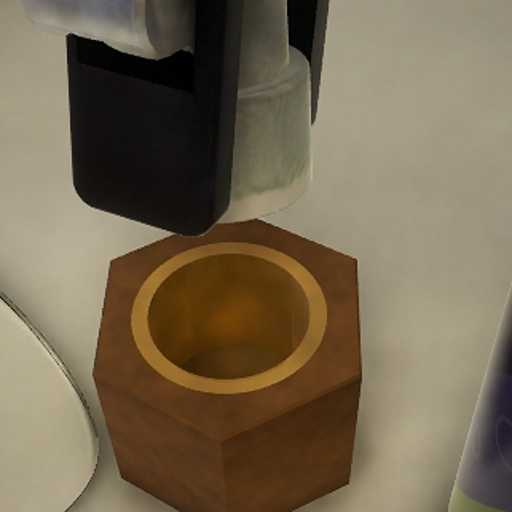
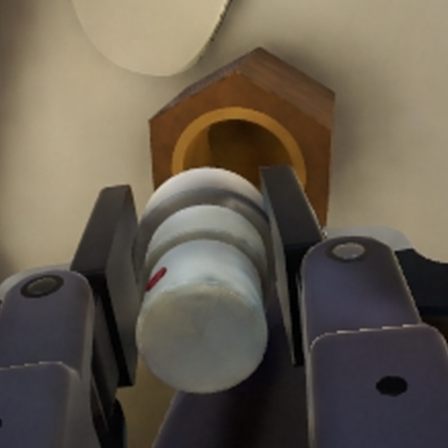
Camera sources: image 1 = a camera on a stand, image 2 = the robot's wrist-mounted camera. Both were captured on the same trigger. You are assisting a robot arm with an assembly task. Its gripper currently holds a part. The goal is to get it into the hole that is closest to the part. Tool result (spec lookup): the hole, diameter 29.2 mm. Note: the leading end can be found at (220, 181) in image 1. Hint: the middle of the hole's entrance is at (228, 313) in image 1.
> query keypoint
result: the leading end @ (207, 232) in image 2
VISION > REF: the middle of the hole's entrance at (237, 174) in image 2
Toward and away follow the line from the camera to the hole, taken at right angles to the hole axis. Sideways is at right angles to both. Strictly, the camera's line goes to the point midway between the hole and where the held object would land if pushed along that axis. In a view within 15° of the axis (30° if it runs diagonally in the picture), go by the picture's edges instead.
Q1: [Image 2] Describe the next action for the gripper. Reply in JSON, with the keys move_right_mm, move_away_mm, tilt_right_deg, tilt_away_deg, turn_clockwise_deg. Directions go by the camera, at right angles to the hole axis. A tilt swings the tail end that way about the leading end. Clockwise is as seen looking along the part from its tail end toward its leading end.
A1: {"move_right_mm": 0.0, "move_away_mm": -0.5, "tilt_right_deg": -8, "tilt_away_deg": 14, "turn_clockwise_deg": 0}

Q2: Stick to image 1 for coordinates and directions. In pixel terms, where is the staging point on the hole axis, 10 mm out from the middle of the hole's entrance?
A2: (225, 276)

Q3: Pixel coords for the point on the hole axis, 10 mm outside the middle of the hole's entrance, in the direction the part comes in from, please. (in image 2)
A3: (229, 189)

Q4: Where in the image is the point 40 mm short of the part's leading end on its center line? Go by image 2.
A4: (207, 320)

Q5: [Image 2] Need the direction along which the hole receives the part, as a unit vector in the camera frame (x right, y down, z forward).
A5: [0.28, -0.40, 0.87]

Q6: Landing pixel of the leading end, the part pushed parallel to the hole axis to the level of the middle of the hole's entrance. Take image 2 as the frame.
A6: (236, 175)

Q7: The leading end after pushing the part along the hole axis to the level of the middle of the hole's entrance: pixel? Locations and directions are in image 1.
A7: (229, 315)

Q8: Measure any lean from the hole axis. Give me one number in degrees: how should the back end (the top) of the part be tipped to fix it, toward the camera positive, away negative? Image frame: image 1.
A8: +17°
